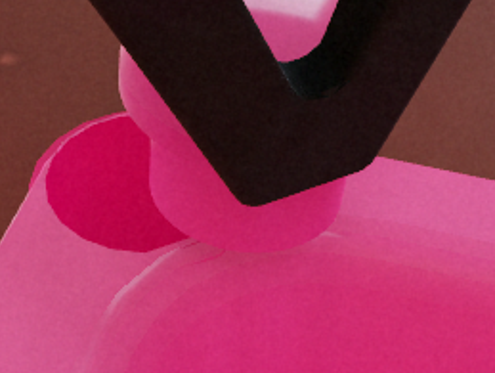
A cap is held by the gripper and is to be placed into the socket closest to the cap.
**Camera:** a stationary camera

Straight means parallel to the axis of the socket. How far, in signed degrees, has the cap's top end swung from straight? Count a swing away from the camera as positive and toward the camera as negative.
+2°

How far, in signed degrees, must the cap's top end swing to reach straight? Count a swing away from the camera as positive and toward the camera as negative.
-2°

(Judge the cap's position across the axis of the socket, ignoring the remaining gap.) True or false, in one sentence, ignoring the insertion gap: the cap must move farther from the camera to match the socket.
True, it must move farther from the camera.

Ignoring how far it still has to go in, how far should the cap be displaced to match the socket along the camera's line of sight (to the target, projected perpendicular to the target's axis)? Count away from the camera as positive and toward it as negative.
+6 mm

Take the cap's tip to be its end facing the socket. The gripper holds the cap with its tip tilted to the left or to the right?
The tip is tilted to the left.

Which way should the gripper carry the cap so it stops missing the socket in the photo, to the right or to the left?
It should carry it to the left.

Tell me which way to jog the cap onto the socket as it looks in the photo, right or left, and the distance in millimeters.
Left, 11 millimeters
